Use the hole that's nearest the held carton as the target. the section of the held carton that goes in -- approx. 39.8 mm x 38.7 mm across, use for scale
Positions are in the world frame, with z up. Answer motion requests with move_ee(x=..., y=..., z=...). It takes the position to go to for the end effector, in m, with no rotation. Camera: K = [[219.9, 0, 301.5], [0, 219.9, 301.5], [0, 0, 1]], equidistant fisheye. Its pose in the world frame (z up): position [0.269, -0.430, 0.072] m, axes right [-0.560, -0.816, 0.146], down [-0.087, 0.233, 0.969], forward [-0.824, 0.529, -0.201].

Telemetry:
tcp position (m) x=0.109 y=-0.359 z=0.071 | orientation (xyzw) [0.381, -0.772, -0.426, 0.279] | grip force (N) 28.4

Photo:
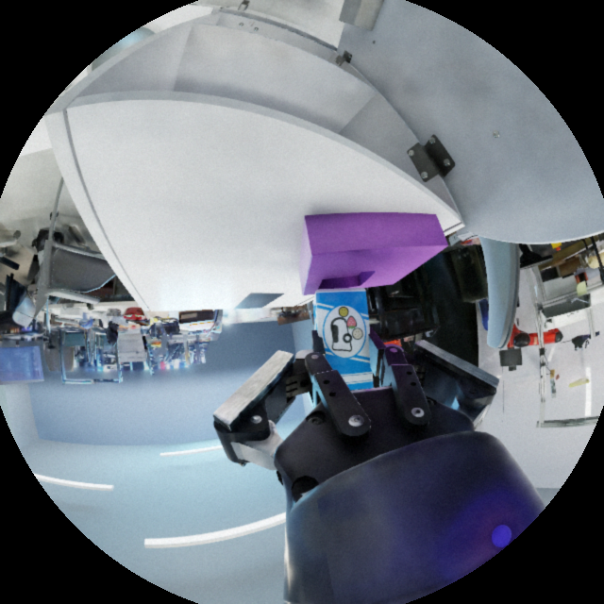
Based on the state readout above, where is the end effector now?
x=0.109 y=-0.359 z=0.071

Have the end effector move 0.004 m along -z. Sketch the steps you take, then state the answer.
Now at x=0.109 y=-0.359 z=0.071
Move by x=0.000 y=0.000 z=-0.004
x: 0.109 + 0.000 = 0.109
y: -0.359 + 0.000 = -0.359
z: 0.071 - 0.004 = 0.067
Final answer: move_ee(x=0.109, y=-0.359, z=0.067)
